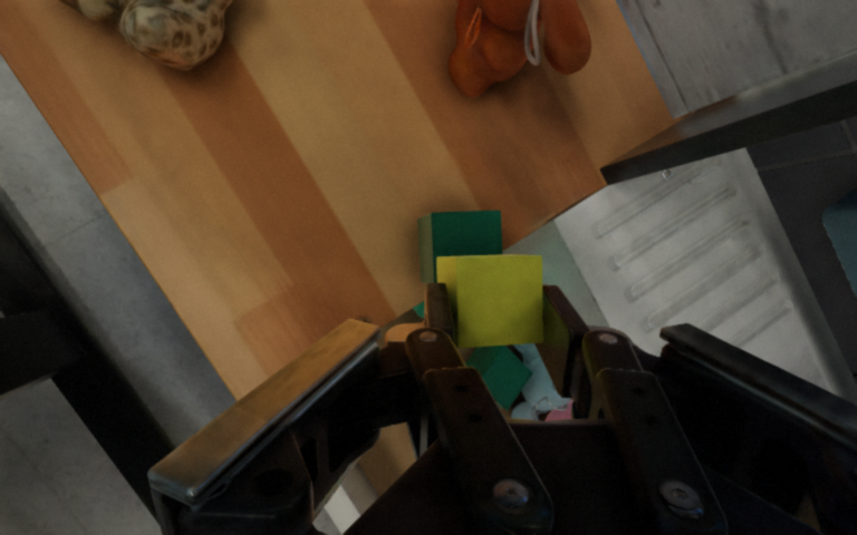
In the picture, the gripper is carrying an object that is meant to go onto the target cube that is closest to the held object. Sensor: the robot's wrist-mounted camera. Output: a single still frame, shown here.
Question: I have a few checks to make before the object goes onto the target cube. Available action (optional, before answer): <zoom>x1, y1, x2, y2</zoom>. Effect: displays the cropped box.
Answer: <zoom>380, 160, 650, 430</zoom>
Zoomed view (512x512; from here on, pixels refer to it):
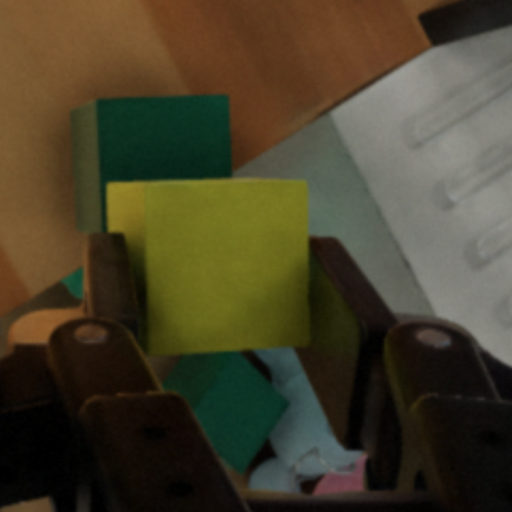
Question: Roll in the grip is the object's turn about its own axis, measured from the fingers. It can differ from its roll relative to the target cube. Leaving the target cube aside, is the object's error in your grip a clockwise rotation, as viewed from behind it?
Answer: No
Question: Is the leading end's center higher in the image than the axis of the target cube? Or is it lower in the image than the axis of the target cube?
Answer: Lower
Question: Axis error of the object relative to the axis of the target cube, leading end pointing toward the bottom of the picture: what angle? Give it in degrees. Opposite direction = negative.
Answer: -1.1
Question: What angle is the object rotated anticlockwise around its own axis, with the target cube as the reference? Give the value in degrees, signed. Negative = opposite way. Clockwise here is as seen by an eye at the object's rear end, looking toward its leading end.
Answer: -1.4
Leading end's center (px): (178, 251)
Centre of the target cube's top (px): (167, 165)
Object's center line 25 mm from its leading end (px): (220, 264)
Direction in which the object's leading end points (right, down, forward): [-0.20, -0.04, 0.98]
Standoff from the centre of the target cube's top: 8.3 mm
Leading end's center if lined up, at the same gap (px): (179, 164)
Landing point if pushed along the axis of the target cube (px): (166, 249)
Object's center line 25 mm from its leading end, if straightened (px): (222, 262)
